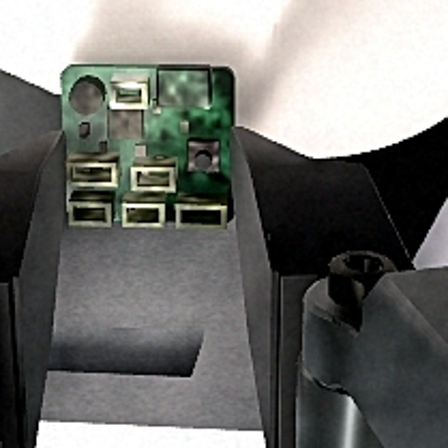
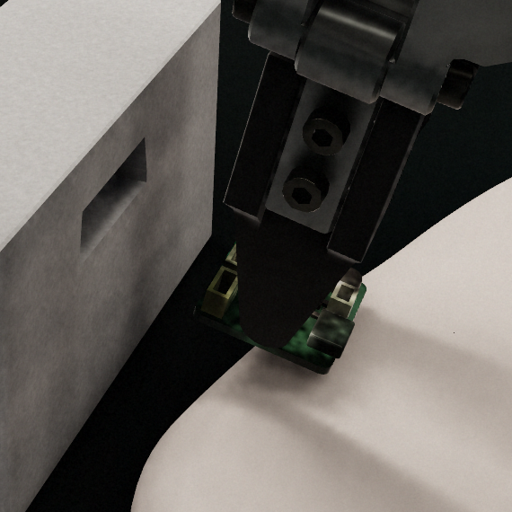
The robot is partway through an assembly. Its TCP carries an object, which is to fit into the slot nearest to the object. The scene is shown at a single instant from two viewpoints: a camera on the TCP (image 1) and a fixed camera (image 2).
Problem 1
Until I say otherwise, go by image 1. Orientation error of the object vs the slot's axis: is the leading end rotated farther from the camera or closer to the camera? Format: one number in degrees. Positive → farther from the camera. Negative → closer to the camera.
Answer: -12.6
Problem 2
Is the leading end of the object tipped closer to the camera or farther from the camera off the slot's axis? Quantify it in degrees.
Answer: closer, 12.6 degrees
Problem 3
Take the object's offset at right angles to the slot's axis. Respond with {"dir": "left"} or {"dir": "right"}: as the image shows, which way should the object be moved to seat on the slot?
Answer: {"dir": "left"}
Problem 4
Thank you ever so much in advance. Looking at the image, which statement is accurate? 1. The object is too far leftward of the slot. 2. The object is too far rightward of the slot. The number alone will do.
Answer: 2
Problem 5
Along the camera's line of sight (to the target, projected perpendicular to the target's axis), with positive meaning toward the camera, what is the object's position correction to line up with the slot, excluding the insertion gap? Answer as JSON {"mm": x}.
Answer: {"mm": 1.9}
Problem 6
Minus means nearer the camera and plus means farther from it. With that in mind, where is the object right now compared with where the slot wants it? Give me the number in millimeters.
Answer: +1.9 mm
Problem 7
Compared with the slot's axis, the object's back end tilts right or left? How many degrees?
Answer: right, 1.6 degrees
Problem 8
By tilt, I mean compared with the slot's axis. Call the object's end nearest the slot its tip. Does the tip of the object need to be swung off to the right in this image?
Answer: Yes.
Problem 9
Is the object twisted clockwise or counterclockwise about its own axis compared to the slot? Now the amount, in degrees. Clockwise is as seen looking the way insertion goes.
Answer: 0.0 degrees
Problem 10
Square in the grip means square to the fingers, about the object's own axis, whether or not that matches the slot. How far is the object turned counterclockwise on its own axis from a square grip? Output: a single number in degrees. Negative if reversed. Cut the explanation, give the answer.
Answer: -6.7
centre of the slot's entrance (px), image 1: (107, 349)
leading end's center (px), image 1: (149, 225)
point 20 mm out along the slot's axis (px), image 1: (99, 245)
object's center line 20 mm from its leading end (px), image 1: (146, 91)
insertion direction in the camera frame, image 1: [0.02, 0.85, 0.53]
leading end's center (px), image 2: (220, 263)
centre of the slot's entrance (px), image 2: (114, 197)
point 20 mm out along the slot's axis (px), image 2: (227, 223)
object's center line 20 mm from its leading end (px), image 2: (335, 312)
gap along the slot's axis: 21.4 mm
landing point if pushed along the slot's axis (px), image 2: (98, 234)
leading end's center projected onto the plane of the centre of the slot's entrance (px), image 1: (155, 337)
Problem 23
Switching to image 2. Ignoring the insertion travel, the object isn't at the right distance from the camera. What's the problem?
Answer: It's too close to the camera.
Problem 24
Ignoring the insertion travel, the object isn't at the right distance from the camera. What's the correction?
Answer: Move it farther from the camera.
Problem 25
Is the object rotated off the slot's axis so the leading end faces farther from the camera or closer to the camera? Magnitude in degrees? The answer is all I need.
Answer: closer, 7.9 degrees
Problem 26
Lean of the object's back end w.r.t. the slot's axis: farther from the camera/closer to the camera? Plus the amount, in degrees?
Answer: farther, 7.9 degrees
